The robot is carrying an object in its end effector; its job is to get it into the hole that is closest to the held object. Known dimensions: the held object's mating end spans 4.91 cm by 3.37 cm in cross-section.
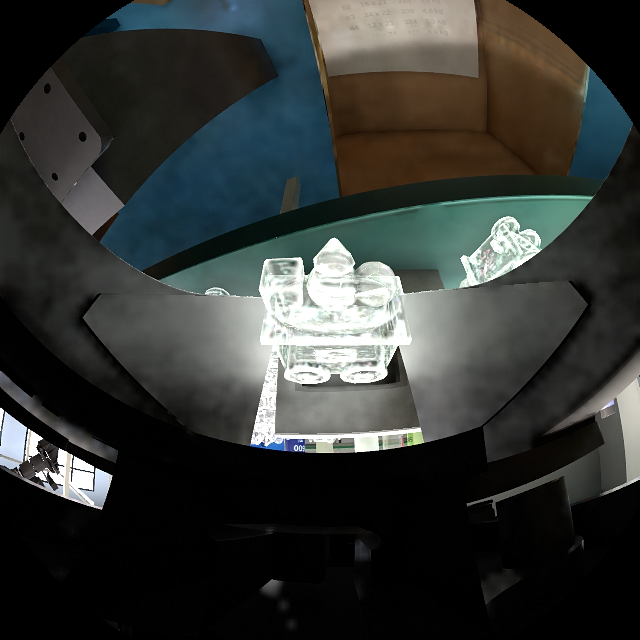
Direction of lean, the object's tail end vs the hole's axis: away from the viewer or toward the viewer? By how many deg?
1° away

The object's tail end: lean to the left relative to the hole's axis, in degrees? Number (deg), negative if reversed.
0

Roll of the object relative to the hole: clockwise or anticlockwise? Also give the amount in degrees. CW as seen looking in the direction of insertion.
1° clockwise

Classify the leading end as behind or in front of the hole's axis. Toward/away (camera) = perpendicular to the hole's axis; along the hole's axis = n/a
In front

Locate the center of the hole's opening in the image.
(349, 353)

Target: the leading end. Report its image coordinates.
(335, 354)

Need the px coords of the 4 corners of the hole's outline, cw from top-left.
(303, 326), (392, 322), (401, 383), (301, 387)

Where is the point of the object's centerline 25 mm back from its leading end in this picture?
(334, 332)

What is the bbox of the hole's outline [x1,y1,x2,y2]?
[301, 322, 401, 387]

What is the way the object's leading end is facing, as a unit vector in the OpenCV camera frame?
[0.08, 0.53, 0.85]

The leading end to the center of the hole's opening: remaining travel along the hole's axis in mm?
4.1 mm

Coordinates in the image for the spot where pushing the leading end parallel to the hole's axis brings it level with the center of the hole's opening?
(335, 357)

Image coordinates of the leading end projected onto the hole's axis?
(350, 350)

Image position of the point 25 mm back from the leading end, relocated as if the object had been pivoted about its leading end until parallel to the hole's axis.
(334, 333)
